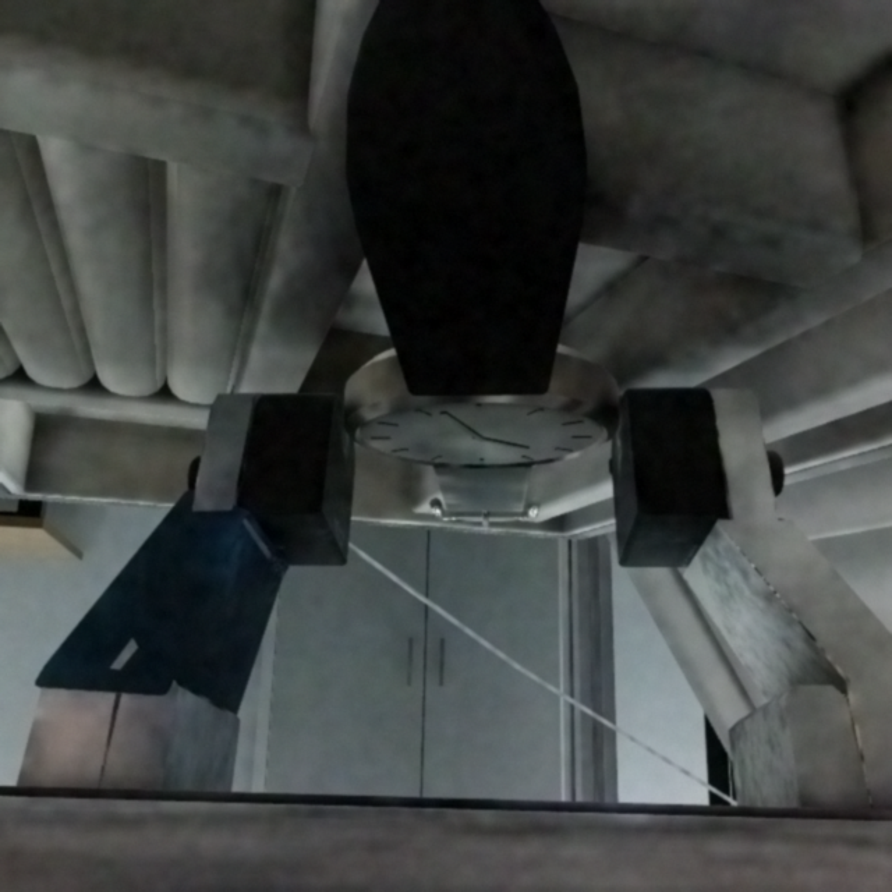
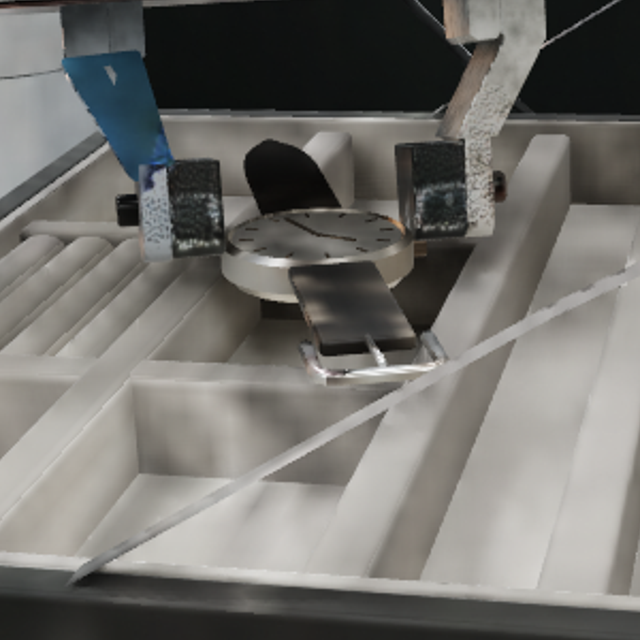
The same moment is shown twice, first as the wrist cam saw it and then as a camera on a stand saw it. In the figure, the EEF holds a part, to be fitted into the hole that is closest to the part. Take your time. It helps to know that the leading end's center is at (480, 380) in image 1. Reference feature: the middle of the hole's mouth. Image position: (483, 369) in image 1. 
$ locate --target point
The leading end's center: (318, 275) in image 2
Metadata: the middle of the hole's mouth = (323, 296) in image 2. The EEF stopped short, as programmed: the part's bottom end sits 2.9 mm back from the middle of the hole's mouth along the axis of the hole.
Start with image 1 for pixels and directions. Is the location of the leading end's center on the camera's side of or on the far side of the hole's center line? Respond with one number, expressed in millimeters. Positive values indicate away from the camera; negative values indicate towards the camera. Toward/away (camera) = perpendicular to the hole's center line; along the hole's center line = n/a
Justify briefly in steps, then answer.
Image 1: leading end at (480, 380), hole at (483, 369)
Image 2: leading end at (318, 275), hole at (323, 296)
Let g be the gap along the axis, d the offset away from image 1's camera, and s the offset to the right in image 1
s ≈ -0.4 mm
In image 1 it looks 1.5 mm out along the axis: 0.94 g + 0.35 d = 1.5
In image 2 it looks 3.9 mm out along the axis: 0.95 g - 0.32 d + 0.04 s = 3.9
Solving: g = 2.9 mm, d = -3.6 mm
Answer: -3.6

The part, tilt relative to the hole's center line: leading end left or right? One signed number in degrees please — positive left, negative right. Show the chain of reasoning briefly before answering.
Leading end at (480, 380)
10 mm back along its center line: (480, 455)
If it were straight, that would be at (479, 455)
The difference has a component of 0.9 px right
At about 7.92 px/mm, that's 0.9 / 7.92 = 0.1 mm
Its tail end leans asin(0.1 / 10) = 1° that way, so its leading end points left
Answer: 1

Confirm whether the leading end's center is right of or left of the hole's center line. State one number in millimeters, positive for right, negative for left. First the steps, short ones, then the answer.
Leading end at (480, 380), hole at (483, 369)
Gap along the axis ≈ 2.9 mm
Pushed straight in, it lands at (480, 359)
Its miss has a component of 3.2 px left
Scale that way ≈ 7.55 px/mm
Offset = 3.2 / 7.55 = 0.4 mm
Answer: -0.4
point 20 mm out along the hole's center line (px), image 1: (482, 515)
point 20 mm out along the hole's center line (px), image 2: (318, 189)
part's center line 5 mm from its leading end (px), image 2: (317, 248)
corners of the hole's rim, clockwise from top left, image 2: (255, 237), (476, 243), (408, 370), (145, 358)
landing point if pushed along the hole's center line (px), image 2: (318, 290)

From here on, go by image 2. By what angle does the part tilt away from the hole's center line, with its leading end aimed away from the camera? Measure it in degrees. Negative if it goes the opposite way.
0
